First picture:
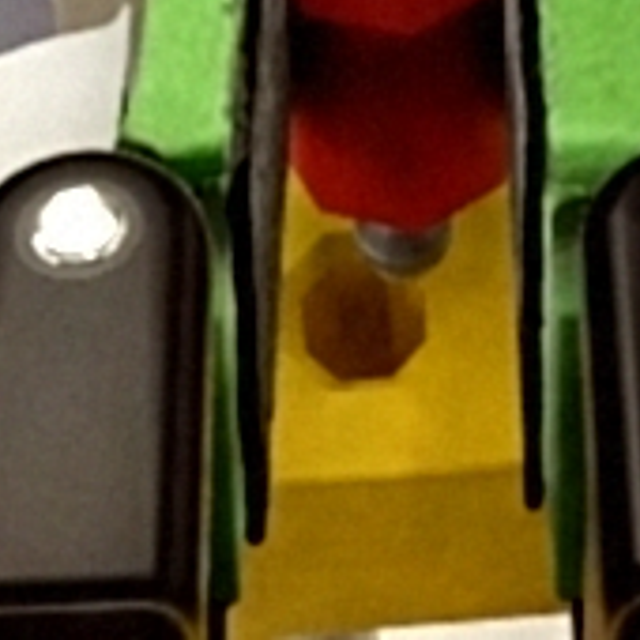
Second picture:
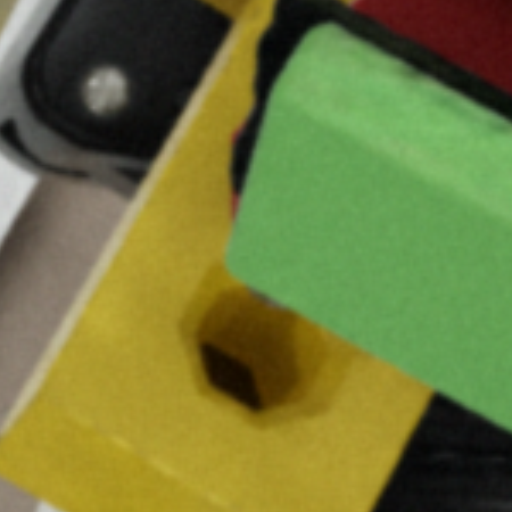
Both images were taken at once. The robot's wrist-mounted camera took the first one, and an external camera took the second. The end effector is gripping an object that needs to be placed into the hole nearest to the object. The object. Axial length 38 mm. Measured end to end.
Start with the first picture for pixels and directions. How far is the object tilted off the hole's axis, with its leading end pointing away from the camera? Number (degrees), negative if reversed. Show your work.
Leading end at [405, 262]
20 mm back along its center line: [397, 94]
If it were straight, that would be at [392, 88]
The difference has a component of 5.7 px toward the camera
At about 13.07 px/mm, that's 5.7 / 13.07 = 0.4 mm
Its rear end leans asin(0.4 / 20) = 1° that way, so its leading end points away from the camera
=> +1
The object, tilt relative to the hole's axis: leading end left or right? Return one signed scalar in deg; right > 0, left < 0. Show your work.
Leading end at [405, 262]
20 mm back along its center line: [397, 94]
If it were straight, that would be at [392, 88]
The difference has a component of 4.8 px right
At about 15.04 px/mm, that's 4.8 / 15.04 = 0.3 mm
Its rear end leans asin(0.3 / 20) = 1° that way, so its leading end points left
=> -1
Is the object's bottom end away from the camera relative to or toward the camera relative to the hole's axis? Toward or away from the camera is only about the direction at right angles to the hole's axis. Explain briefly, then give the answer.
The first picture: leading end at [405, 262], hole at [362, 307]
The second picture: leading end at [269, 278], hole at [267, 339]
Let g be the gap along the axis, d the offset away from the first picture's camera, and s the offset to the right in the first picture
s ≈ 3.3 mm
In the first picture it looks 2.6 mm out along the axis: 0.52 g + 0.86 d - 0.01 s = 2.6
In the second picture it looks -2.9 mm across the axis (down is positive): -0.96 d - 0.28 s = -2.9
Solving: g = 1.7 mm, d = 2.1 mm
=> away
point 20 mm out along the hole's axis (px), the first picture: [346, 135]
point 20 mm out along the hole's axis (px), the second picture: [354, 253]
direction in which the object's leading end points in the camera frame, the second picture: [-0.24, 0.25, 0.94]
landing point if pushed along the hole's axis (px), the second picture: [262, 285]
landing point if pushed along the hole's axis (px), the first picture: [406, 276]
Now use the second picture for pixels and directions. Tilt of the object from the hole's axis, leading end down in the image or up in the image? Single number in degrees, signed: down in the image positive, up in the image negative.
0
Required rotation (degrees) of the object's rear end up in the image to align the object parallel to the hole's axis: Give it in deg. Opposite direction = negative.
0
